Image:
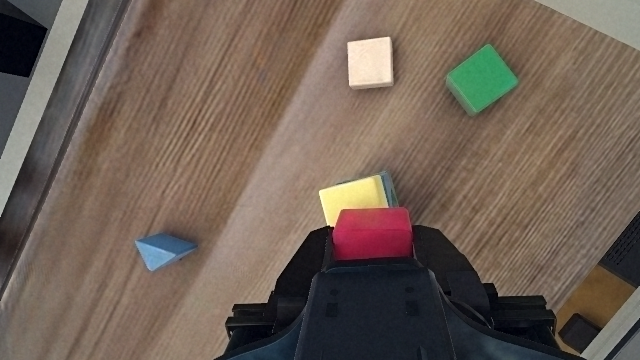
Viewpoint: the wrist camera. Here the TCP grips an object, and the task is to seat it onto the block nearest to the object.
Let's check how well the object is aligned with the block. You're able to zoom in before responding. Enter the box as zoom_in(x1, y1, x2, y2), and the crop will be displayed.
zoom_in(240, 80, 520, 360)
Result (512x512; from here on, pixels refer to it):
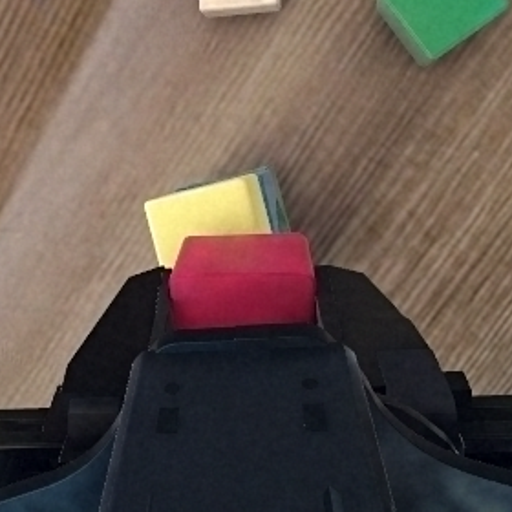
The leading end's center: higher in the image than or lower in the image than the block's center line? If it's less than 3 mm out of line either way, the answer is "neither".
Higher
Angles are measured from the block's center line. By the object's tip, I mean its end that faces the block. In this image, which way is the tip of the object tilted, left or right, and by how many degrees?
Left, 7 degrees
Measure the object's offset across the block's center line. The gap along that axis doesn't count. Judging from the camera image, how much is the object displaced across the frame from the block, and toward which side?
9.2 mm toward the right
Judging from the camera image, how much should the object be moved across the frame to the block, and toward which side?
9.2 mm toward the left
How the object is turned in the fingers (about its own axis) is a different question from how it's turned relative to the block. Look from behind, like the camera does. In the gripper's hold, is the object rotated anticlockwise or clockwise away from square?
It's rotated clockwise by 2 degrees.
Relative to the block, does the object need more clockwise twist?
No.
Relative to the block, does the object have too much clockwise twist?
Yes.
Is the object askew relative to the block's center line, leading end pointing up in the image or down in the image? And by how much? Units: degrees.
Up, 10 deg
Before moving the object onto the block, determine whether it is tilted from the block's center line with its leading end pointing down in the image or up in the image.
Up
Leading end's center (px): [247, 288]
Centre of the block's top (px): [218, 295]
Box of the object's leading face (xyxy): [183, 230, 311, 343]
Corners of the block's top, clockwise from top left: [142, 201], [241, 177], [297, 393], [196, 409]
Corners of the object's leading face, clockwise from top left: [183, 234], [308, 230], [311, 342], [190, 343]
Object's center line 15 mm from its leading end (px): [247, 313]
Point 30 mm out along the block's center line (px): [197, 324]
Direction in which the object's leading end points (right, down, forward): [0.15, -0.24, 0.96]
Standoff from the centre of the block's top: 11.4 mm
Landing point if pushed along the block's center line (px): [252, 279]
